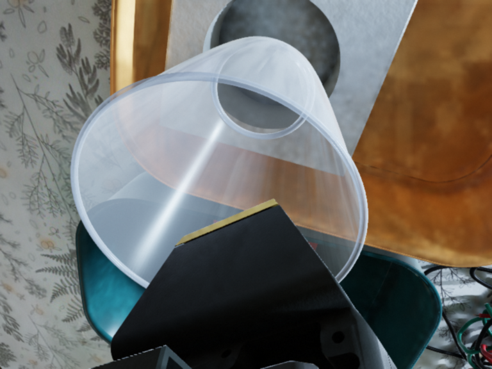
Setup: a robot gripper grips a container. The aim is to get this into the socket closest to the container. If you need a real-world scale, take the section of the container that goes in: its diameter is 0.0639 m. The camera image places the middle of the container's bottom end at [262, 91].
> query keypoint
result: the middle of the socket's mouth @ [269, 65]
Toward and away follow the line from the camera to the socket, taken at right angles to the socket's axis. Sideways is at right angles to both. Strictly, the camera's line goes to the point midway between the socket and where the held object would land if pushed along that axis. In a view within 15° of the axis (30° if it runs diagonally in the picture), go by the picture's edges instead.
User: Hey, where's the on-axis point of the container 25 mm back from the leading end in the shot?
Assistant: [253, 113]
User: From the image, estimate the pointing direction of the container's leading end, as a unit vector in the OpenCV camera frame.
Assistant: [0.18, -0.56, 0.81]
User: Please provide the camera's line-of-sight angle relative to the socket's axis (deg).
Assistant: 16.3
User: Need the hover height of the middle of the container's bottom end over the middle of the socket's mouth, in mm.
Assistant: 13
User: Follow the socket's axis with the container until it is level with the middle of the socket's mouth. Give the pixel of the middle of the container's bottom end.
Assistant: [266, 82]
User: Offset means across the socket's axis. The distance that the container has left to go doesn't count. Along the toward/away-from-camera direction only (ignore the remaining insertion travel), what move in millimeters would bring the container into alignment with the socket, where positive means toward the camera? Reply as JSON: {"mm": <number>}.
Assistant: {"mm": 9}
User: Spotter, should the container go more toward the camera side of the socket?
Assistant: Yes
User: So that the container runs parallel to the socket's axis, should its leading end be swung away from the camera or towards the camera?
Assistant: away
